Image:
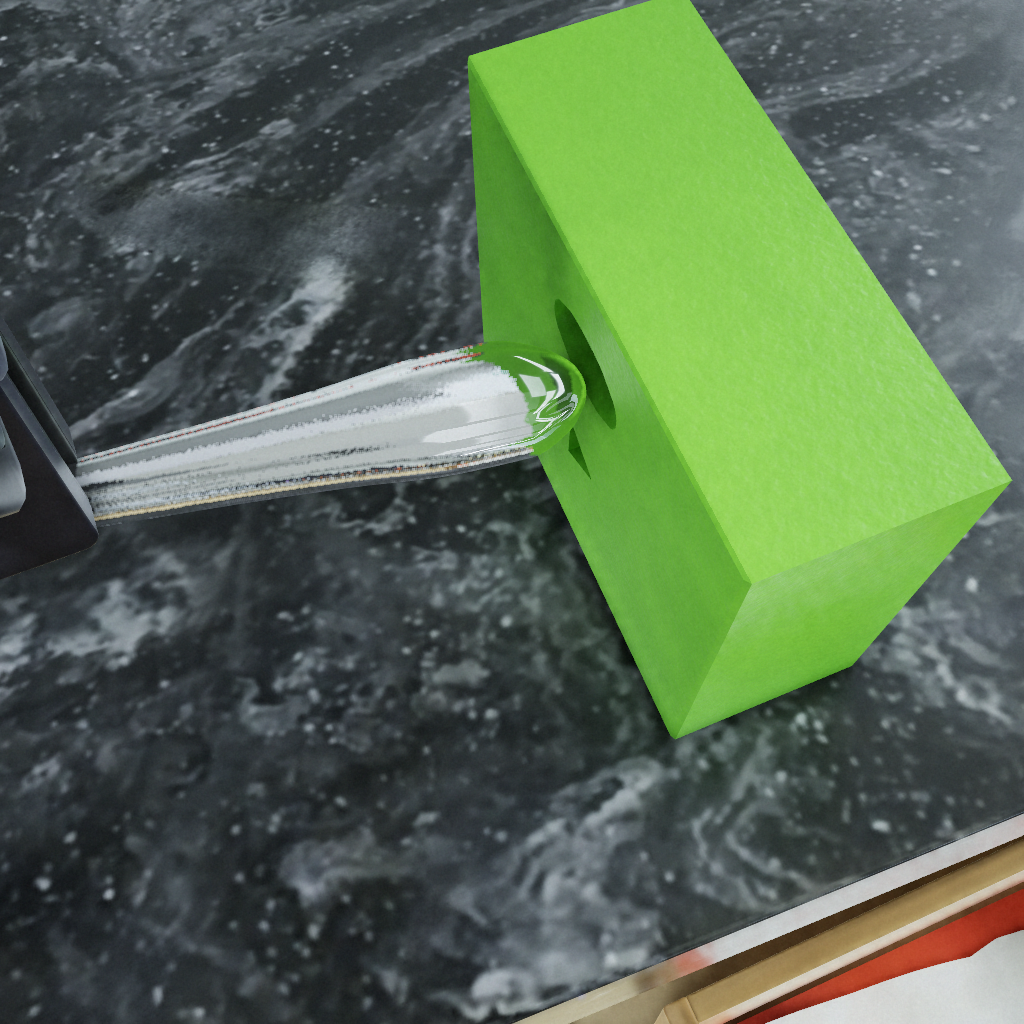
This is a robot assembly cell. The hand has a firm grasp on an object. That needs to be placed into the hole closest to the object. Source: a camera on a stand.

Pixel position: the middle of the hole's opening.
[584, 363]

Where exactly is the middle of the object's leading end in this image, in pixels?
[582, 382]

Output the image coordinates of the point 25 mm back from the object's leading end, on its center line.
[438, 416]

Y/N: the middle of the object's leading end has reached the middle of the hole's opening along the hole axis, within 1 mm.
yes

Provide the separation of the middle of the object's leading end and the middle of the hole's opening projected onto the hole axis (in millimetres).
0.5

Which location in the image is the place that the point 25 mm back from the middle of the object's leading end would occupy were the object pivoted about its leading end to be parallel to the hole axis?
[438, 433]

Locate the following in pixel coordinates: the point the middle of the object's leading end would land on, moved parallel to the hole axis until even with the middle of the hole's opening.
[585, 381]

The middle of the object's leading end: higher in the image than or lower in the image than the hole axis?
lower

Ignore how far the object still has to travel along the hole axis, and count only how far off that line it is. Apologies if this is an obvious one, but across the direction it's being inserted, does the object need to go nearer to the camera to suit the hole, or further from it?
nearer

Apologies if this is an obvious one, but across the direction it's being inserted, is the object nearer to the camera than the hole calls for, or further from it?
further

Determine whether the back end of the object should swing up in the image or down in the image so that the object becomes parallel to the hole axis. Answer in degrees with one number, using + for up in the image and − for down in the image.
-6

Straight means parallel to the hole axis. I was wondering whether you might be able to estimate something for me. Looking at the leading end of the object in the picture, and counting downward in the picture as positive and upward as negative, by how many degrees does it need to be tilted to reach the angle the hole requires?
-6°

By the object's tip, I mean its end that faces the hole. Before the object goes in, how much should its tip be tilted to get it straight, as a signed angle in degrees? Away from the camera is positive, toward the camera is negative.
-9°

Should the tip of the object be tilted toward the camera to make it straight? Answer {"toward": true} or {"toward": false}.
{"toward": true}
